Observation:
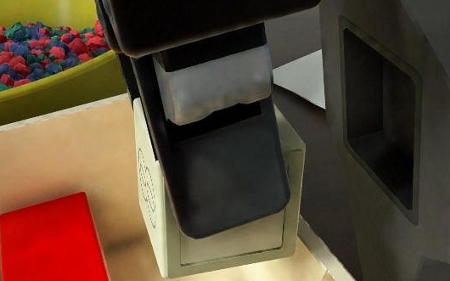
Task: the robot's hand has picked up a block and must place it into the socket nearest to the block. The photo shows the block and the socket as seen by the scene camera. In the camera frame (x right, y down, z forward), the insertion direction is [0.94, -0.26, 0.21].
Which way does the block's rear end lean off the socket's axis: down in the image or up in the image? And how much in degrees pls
7° up
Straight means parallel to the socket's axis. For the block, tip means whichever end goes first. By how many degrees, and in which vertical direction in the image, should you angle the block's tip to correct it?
7° up
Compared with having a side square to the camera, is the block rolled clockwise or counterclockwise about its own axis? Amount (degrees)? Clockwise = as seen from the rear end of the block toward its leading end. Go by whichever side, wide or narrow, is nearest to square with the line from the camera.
33° clockwise
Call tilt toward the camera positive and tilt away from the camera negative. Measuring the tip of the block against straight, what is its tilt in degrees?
-5°
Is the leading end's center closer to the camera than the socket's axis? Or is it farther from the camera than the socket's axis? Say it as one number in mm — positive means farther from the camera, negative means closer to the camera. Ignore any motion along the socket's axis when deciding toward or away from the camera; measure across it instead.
+6
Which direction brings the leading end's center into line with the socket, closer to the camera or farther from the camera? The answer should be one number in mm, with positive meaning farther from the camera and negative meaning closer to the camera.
-6
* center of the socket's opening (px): [376, 116]
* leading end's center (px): [279, 168]
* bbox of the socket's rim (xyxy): [342, 24, 415, 215]
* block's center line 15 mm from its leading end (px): [214, 177]
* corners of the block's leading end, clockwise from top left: [260, 82], [309, 145], [298, 259], [255, 185]
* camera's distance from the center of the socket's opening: 15.3 cm
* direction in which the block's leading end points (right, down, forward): [0.95, -0.13, 0.29]
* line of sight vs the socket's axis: 68°
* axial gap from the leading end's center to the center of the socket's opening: 23 mm
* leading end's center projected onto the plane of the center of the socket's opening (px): [372, 142]
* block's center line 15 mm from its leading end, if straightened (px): [214, 185]
